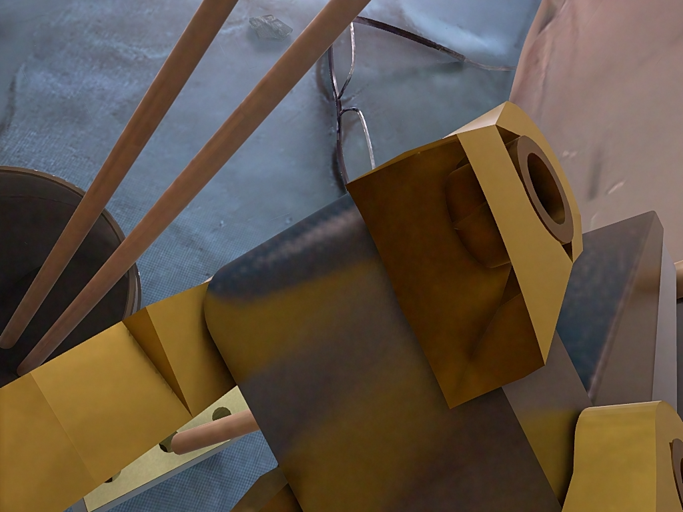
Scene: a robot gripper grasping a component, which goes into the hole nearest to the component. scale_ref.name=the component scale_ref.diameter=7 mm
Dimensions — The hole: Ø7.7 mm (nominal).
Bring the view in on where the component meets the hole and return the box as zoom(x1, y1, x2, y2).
zoom(140, 390, 240, 490)
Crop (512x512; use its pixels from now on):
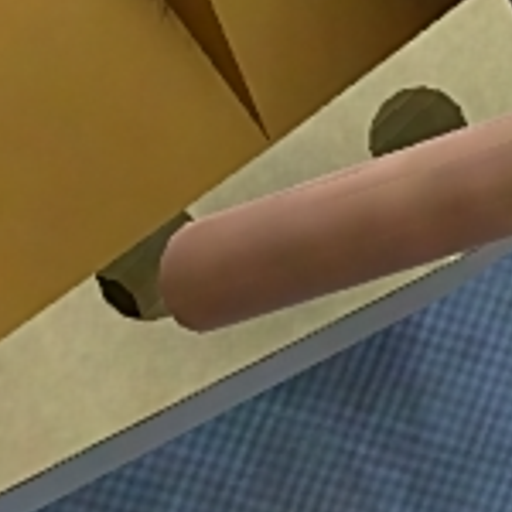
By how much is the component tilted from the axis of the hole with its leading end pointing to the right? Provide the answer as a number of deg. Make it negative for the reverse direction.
-25
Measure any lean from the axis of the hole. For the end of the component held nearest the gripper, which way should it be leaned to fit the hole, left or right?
left
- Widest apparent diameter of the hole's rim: 122 px
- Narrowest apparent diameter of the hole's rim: 109 px
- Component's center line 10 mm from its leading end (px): [302, 243]
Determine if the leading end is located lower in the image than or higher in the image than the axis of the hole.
Lower
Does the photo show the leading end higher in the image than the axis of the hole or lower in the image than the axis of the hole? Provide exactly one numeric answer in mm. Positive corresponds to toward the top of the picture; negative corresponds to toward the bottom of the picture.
-3.0
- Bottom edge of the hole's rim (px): [141, 321]
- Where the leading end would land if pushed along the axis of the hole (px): [162, 310]
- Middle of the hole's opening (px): [154, 262]
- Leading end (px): [197, 277]
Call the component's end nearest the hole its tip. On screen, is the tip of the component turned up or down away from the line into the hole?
down
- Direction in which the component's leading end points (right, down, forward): [-0.82, 0.40, 0.42]
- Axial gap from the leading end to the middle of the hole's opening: 9.9 mm
